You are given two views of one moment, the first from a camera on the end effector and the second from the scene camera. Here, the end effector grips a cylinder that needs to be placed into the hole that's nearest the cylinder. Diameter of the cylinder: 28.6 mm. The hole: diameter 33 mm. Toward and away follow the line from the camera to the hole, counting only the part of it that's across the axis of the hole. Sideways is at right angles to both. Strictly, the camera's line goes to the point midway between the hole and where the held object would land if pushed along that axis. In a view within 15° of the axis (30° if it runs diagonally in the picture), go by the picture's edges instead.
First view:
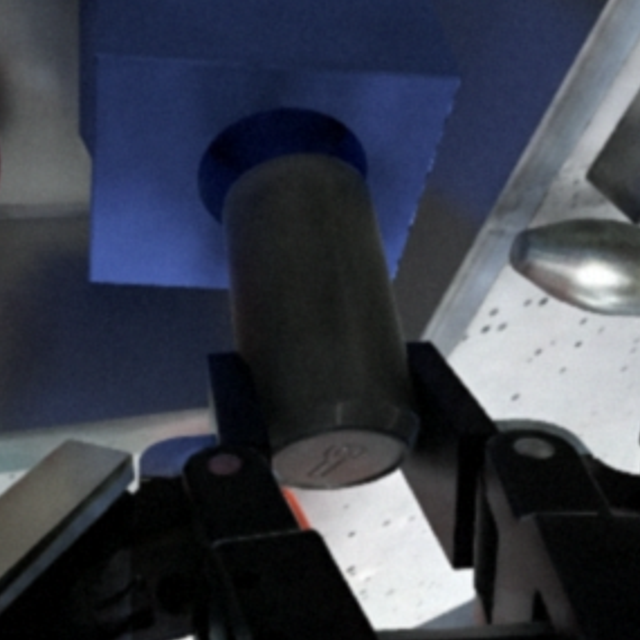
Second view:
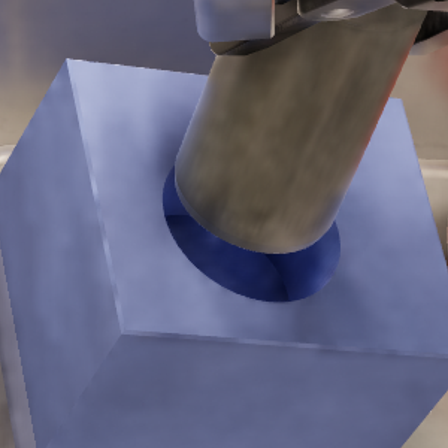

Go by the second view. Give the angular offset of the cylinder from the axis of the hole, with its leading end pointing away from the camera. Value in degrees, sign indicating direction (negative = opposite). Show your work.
If it were straight, the cylinder would be seen about 45° from end-on
It's seen about 51° from end-on
Its rear end leans 51 - 45 = 6° further from the camera, so its leading end points nearer to the camera
Answer: -6

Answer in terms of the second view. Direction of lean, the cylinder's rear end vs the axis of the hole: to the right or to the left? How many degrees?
9° left

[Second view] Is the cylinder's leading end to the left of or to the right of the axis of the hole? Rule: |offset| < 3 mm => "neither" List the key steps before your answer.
Leading end at (251, 198), hole at (252, 222)
Gap along the axis ≈ 5.2 mm
Pushed straight in, it lands at (239, 215)
Its miss has a component of 14.4 px to the left
Scale that way ≈ 5.89 px/mm
Offset = 14.4 / 5.89 = 2.4 mm
Answer: neither
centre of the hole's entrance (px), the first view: (281, 178)
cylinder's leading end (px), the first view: (294, 200)
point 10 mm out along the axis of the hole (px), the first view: (286, 211)
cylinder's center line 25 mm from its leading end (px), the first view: (312, 308)
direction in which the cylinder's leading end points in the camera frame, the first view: [-0.05, -0.82, 0.57]
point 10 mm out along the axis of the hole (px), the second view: (276, 187)
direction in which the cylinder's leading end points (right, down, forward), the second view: [-0.34, 0.70, 0.62]
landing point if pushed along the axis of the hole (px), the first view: (292, 183)

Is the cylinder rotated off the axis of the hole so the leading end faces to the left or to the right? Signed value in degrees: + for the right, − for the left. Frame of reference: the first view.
-1

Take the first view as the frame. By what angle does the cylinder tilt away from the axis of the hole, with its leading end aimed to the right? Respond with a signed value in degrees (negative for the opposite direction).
-1
